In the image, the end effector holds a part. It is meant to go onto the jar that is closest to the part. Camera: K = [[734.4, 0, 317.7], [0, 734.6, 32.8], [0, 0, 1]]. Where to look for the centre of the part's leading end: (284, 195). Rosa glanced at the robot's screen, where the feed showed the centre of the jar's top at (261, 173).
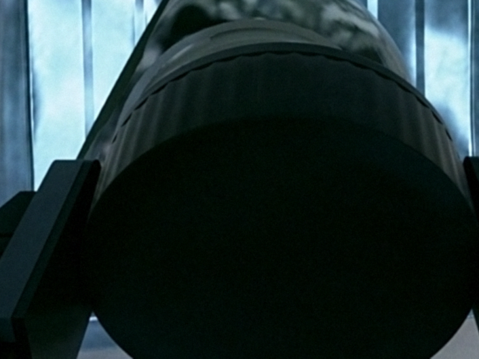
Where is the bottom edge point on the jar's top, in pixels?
(261, 308)
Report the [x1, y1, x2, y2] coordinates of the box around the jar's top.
[124, 38, 392, 307]
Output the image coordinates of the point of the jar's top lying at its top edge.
(261, 37)
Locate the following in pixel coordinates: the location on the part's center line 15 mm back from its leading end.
(282, 257)
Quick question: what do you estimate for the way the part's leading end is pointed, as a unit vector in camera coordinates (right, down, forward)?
[-0.03, -0.48, 0.88]
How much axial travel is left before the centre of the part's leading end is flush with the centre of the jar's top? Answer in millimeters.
Hard to tell from nearly end-on: probably 16 to 32 mm. A side view would settle it.
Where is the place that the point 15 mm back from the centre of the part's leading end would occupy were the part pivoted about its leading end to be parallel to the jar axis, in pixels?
(294, 218)
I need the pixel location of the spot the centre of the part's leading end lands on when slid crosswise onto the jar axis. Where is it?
(269, 196)
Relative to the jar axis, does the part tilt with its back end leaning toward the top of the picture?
no
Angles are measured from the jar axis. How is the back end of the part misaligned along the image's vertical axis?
Tilted down
